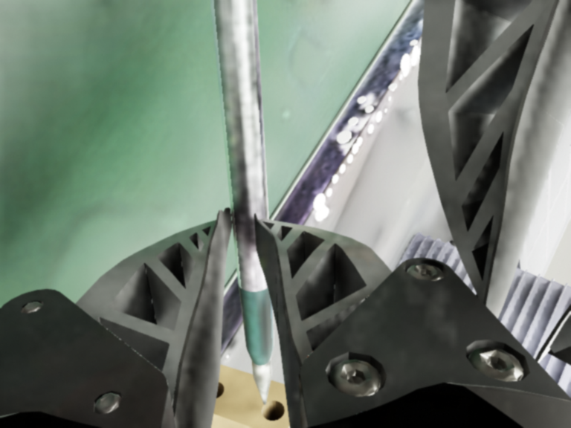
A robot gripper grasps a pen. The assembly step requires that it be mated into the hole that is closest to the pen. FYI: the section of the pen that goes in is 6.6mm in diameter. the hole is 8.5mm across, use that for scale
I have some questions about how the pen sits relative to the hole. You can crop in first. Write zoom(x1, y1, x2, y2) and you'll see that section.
zoom(200, 318, 310, 428)
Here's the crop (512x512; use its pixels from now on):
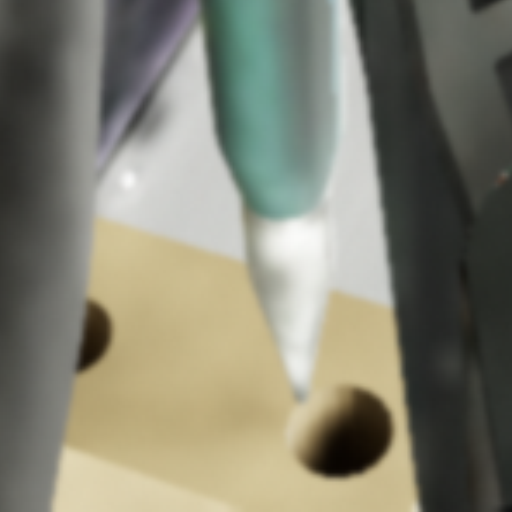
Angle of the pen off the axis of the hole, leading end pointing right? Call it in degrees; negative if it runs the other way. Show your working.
Leading end at (301, 399)
30 mm back along its center line: (279, 108)
If it were straight, that would be at (285, 111)
The difference has a component of 5.9 px left
At about 13.82 px/mm, that's 5.9 / 13.82 = 0.4 mm
Its rear end leans asin(0.4 / 30) = 1° that way, so its leading end points right
Answer: 1
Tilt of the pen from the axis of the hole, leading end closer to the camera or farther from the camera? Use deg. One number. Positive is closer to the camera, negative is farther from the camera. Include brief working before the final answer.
Leading end at (301, 399)
30 mm back along its center line: (279, 108)
If it were straight, that would be at (285, 111)
The difference has a component of 3.9 px farther from the camera
At about 9.86 px/mm, that's 3.9 / 9.86 = 0.4 mm
Its rear end leans asin(0.4 / 30) = 1° that way, so its leading end points closer to the camera
Answer: 1
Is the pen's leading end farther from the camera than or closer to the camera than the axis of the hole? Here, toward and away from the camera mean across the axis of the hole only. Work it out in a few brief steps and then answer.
Leading end at (301, 399), hole at (340, 430)
Gap along the axis ≈ 2.0 mm
Pushed straight in, it lands at (302, 416)
Its miss has a component of 16.5 px farther from the camera
Scale that way ≈ 10.84 px/mm
Offset = 16.5 / 10.84 = 1.5 mm
Answer: Farther
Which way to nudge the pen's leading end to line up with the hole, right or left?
Right
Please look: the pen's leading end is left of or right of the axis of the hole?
Left
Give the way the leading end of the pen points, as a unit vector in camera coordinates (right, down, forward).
[0.03, 0.90, 0.43]
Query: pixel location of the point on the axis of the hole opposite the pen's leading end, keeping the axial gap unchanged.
(339, 412)
